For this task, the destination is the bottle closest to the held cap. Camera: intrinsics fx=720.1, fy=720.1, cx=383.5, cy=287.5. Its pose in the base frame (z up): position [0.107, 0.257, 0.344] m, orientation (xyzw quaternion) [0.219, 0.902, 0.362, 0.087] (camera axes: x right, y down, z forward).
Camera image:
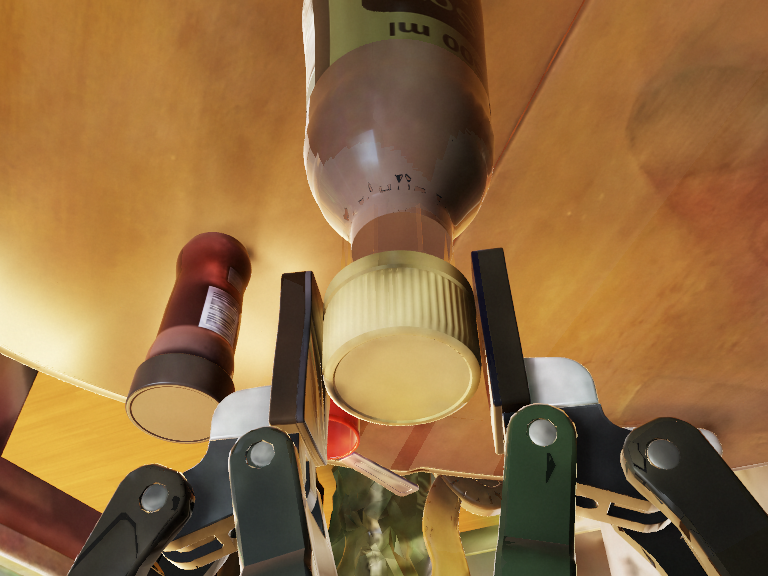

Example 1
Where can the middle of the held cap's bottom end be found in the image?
(399, 307)

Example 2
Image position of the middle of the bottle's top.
(398, 292)

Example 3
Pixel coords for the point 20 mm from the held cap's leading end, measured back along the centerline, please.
(401, 379)

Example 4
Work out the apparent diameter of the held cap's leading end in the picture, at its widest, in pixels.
151 px

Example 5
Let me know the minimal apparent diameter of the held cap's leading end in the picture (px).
106 px

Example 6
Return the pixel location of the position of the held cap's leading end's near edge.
(397, 250)

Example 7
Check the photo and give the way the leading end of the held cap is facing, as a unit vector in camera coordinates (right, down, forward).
[0.00, -0.70, 0.72]

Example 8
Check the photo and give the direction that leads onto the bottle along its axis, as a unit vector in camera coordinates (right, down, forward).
[0.00, -0.69, 0.72]

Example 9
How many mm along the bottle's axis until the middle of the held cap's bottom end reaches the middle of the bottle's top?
7.5 mm

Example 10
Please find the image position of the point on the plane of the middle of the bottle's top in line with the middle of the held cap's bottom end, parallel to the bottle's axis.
(398, 283)

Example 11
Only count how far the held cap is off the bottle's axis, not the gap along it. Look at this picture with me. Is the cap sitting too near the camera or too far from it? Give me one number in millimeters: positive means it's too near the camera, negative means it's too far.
+2.8 mm

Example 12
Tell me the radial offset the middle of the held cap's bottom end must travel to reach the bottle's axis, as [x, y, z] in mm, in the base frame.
[1.2, 2.6, 0.0]

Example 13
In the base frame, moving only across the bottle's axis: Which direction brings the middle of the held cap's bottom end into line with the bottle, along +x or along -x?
+x

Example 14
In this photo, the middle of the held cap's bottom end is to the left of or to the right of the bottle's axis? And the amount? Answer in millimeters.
0.0 mm

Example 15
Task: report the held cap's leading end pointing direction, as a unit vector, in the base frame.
[0.00, -0.01, -1.00]

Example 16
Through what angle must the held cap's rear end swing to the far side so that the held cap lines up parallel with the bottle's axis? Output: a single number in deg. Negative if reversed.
-0.5

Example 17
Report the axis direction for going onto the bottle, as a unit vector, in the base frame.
[0.00, 0.00, -1.00]
